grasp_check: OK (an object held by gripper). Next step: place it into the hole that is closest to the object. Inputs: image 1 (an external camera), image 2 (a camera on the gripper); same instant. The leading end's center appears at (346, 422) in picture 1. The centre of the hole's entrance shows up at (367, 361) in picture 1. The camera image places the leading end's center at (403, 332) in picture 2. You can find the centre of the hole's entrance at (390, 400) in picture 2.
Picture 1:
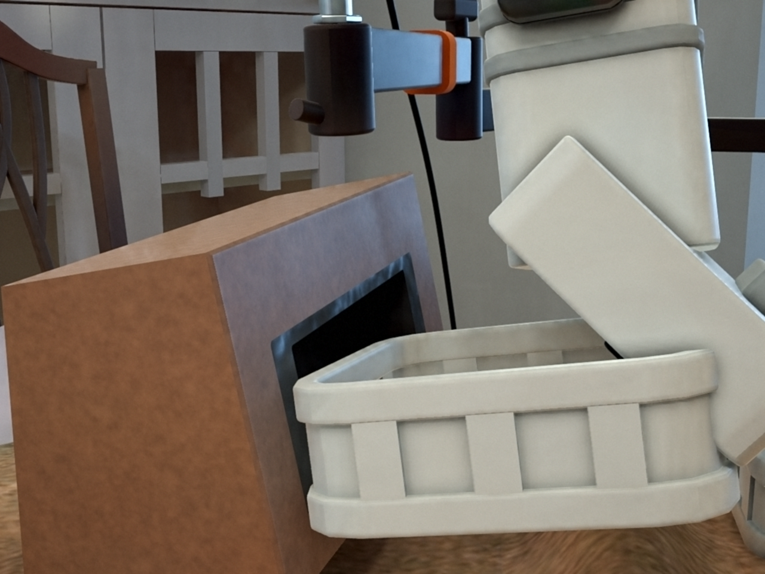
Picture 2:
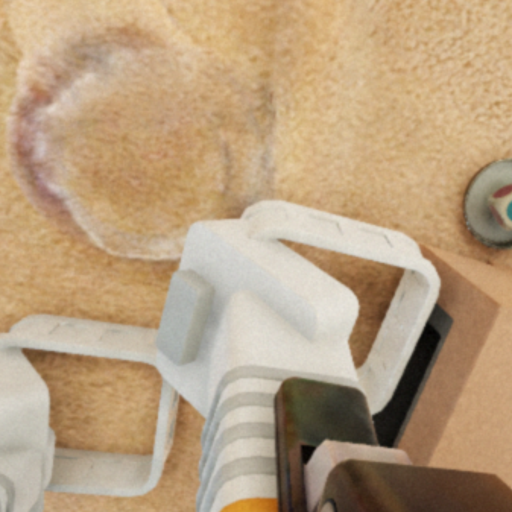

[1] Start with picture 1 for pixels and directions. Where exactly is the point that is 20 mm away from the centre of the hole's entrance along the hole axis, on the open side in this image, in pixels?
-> (448, 352)

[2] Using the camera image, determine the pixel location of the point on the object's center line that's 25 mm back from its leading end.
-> (462, 414)

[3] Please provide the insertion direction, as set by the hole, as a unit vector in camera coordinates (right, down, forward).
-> [-0.93, 0.13, 0.34]

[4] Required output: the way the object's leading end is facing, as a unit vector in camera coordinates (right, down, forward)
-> [-0.95, 0.11, 0.28]

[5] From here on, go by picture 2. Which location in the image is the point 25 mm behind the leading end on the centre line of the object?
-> (349, 321)

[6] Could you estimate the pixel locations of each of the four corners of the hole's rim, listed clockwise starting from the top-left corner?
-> (412, 304), (441, 336), (368, 500), (349, 453)

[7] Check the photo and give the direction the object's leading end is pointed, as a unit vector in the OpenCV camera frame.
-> [0.90, 0.22, 0.38]

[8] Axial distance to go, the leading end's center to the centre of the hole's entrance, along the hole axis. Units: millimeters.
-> 4 mm

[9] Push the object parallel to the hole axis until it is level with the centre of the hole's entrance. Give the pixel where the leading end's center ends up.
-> (412, 333)

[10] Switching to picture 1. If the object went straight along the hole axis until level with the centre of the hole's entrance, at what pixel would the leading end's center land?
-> (328, 424)

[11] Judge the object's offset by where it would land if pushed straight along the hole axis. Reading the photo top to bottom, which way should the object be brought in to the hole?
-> Toward the top

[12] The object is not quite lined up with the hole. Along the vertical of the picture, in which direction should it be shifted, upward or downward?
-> Upward

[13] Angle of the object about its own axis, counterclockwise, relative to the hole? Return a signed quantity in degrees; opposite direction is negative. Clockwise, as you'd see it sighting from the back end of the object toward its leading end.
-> -7

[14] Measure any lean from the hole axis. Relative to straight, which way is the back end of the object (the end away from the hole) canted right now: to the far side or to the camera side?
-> Far side

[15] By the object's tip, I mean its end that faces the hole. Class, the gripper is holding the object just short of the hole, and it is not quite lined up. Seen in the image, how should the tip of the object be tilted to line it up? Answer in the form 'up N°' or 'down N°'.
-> down 2°

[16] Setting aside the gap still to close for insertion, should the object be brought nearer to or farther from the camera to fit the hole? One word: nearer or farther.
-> farther

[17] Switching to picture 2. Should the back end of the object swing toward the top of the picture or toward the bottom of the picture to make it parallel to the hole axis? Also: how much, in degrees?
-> 2° up

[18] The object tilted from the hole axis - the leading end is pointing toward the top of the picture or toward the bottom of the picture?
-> Up

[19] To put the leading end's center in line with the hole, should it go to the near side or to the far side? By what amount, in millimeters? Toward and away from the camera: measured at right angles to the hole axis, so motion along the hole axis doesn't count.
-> 8 mm to the far side
